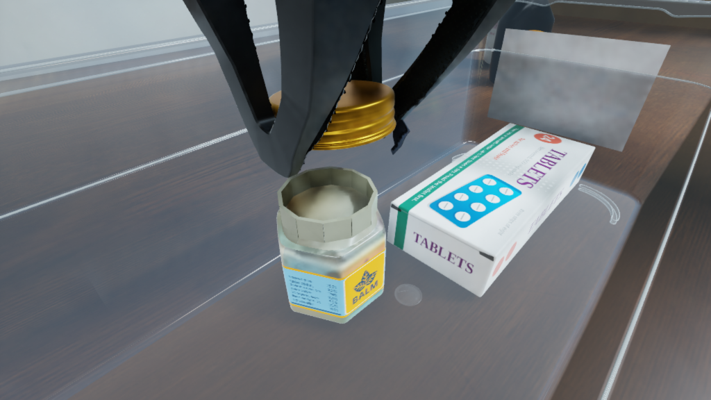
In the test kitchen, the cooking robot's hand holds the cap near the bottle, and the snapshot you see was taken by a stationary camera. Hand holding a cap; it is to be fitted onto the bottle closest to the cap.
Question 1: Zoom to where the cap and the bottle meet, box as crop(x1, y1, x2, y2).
crop(230, 90, 440, 300)
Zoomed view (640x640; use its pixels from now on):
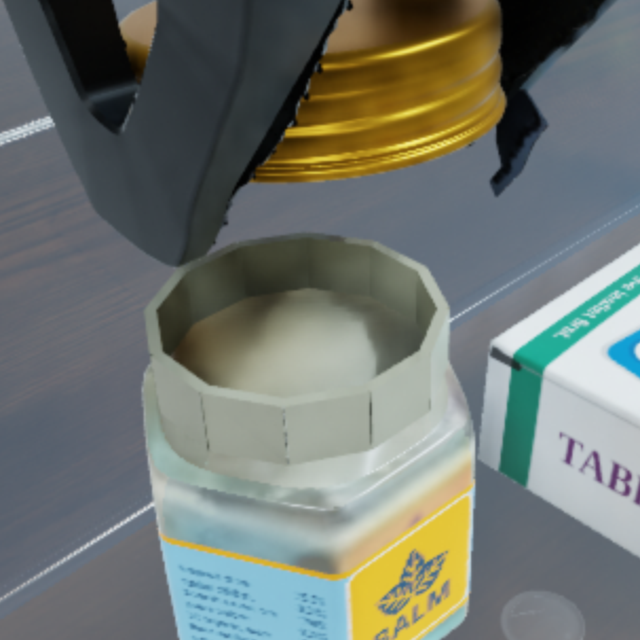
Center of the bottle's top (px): (296, 309)
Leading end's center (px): (316, 114)
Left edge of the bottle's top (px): (143, 318)
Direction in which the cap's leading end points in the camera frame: [0.06, 0.87, 0.50]
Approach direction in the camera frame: [0.01, 0.81, 0.58]
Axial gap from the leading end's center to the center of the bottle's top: 21.3 mm
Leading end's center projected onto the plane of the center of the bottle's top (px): (325, 279)

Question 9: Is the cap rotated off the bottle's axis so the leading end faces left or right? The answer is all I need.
Right

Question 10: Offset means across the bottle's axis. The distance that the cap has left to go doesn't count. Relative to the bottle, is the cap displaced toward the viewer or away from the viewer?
Away from the viewer

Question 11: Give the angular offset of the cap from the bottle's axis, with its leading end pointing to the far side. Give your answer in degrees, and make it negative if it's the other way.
-6

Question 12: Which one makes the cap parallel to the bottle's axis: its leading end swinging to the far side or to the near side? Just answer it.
Far side
